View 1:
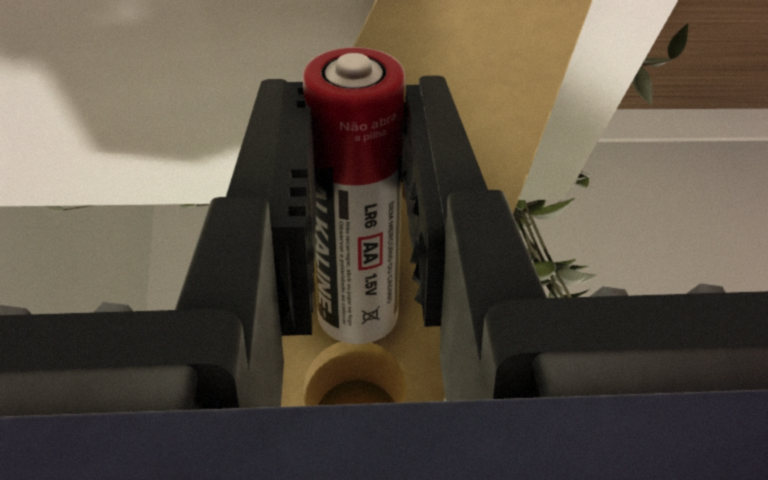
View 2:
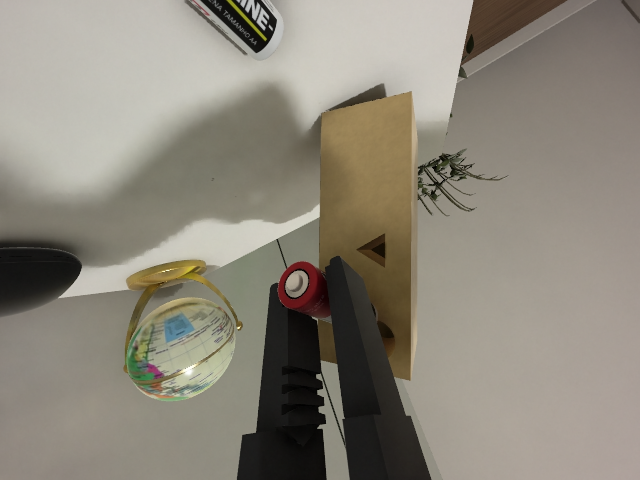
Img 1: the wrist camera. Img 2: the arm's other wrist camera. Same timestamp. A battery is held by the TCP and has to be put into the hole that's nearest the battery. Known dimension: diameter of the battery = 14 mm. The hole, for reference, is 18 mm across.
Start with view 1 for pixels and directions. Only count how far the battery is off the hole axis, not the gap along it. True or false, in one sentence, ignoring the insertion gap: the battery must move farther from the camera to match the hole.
False, it must not move farther from the camera.
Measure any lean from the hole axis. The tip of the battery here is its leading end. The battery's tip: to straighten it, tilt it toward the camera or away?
Away, by 25°.
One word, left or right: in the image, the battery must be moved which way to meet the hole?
left
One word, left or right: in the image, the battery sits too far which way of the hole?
right
